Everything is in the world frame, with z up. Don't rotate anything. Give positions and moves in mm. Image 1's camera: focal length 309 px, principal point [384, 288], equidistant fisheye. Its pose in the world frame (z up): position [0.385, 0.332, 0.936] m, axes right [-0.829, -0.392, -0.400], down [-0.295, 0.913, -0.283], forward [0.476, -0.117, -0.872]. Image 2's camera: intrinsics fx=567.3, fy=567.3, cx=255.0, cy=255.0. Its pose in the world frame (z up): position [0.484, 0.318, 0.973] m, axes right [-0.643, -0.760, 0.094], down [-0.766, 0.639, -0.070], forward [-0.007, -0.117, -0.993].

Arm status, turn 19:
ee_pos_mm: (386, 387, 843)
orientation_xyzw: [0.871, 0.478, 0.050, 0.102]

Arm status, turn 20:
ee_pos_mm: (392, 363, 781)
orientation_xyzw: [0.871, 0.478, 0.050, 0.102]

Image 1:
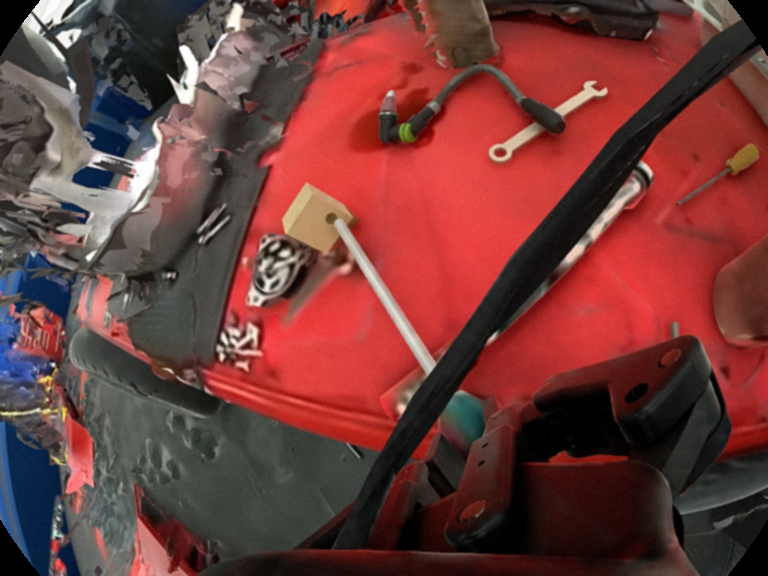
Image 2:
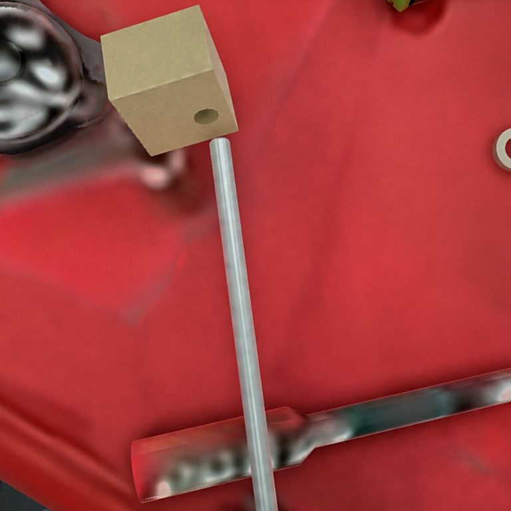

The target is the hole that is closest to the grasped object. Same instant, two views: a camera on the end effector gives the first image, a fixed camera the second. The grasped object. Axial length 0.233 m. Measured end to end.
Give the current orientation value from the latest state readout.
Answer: [0.871, 0.478, 0.050, 0.102]
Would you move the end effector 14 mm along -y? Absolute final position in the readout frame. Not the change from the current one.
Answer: (392, 349, 781)
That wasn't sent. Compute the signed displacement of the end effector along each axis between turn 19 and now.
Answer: (6, -24, -62)
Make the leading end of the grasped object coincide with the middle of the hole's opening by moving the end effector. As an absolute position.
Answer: (401, 361, 778)
